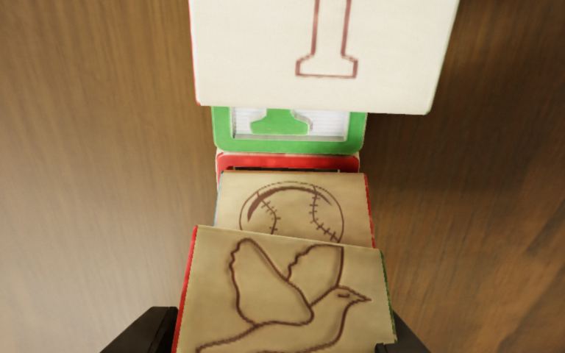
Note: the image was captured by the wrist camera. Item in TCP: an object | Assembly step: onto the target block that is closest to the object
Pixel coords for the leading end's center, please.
(274, 291)
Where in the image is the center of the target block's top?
(290, 94)
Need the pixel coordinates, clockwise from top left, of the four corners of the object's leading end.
(194, 218), (382, 243), (339, 350), (181, 332)
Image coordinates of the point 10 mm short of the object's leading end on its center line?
(273, 339)
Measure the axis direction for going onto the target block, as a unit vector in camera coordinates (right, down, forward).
[0.01, -0.70, 0.72]
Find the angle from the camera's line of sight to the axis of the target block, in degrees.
36°
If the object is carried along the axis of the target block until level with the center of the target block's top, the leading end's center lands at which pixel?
(277, 170)
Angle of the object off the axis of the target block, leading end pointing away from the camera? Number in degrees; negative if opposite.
5
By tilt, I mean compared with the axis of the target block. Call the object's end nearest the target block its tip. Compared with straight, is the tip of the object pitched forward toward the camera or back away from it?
The tip is pitched back away from the camera.
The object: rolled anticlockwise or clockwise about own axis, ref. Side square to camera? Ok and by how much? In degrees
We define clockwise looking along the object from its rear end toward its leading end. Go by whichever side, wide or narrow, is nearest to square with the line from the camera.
Clockwise, 9°
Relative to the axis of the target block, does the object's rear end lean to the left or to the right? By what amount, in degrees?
0°
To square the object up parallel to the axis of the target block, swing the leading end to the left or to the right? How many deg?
0°
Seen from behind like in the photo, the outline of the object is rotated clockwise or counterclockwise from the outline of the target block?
clockwise
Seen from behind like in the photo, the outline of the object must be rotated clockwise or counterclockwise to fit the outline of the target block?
counterclockwise
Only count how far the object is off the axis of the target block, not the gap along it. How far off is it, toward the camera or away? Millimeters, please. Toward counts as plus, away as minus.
-19.6 mm
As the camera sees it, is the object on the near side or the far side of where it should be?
the far side
